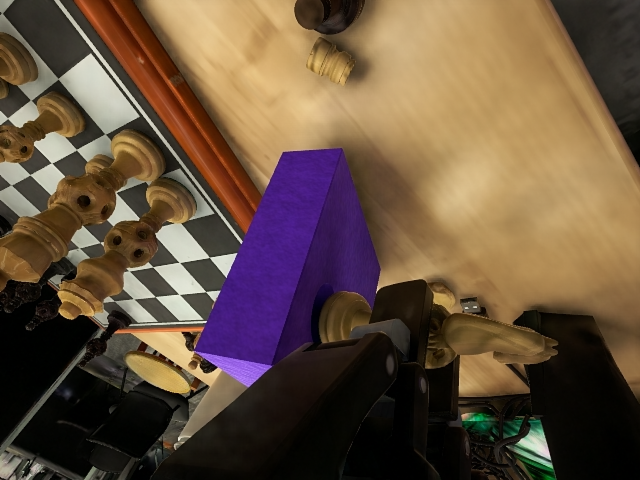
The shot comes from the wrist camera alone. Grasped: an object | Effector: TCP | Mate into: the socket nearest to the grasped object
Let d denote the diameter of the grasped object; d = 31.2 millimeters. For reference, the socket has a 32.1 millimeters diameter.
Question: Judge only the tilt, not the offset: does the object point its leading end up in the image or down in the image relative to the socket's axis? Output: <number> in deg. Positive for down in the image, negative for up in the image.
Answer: 1
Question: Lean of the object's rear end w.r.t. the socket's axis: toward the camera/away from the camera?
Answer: Toward
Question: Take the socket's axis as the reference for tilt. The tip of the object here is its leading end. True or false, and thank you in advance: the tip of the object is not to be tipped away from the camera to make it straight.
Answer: True
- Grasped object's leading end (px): (341, 324)
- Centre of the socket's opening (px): (324, 316)
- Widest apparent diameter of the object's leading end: 67 px
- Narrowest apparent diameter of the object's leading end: 45 px
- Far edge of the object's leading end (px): (362, 326)
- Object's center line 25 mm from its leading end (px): (383, 328)
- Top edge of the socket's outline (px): (328, 283)
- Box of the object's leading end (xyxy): [316, 291, 362, 357]
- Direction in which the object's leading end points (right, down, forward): [-0.69, 0.09, 0.72]
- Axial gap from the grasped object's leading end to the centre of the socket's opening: 8.8 mm
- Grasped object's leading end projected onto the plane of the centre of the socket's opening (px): (323, 321)
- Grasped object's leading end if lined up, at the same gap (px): (341, 318)
